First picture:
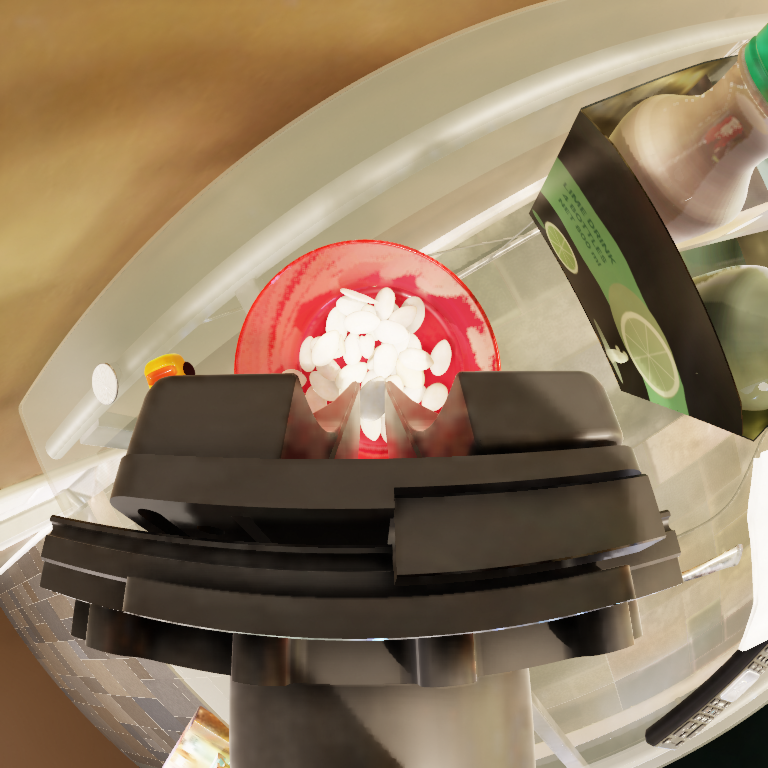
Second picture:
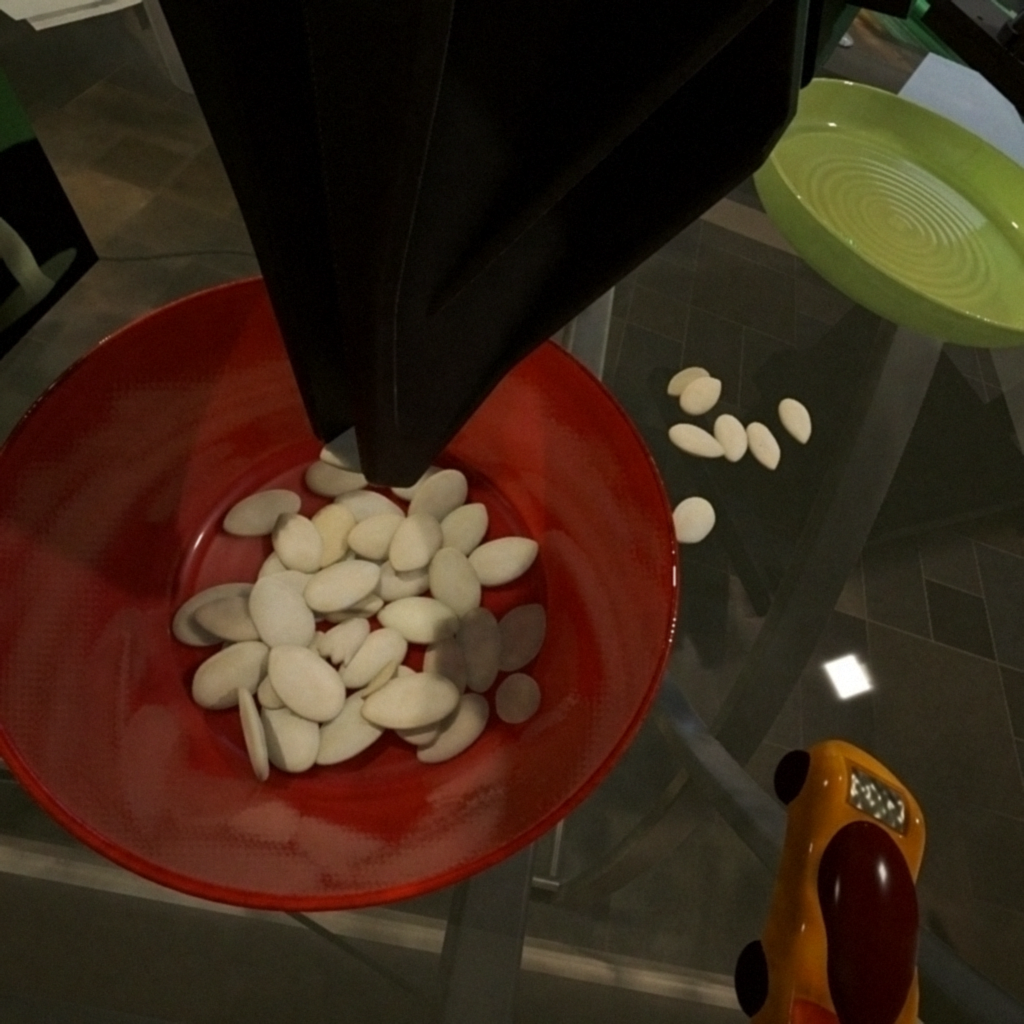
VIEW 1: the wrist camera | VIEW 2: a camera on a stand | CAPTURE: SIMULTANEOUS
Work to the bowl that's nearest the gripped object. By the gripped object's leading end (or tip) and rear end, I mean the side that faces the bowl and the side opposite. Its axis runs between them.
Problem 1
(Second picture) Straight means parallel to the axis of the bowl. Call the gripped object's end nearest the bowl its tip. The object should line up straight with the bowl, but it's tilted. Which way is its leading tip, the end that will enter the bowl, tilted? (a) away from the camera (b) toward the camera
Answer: b

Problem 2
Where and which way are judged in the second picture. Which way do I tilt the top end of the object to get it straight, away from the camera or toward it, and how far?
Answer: Toward the camera, 5 degrees

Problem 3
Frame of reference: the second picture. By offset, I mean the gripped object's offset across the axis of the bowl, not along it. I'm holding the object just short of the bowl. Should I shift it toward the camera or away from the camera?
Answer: I should shift it toward the camera.

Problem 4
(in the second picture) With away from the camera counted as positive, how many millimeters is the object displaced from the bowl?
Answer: 10.2 mm

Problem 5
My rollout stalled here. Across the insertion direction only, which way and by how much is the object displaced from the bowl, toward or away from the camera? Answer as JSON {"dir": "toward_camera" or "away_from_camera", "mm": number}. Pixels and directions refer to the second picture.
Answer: {"dir": "away_from_camera", "mm": 10.2}
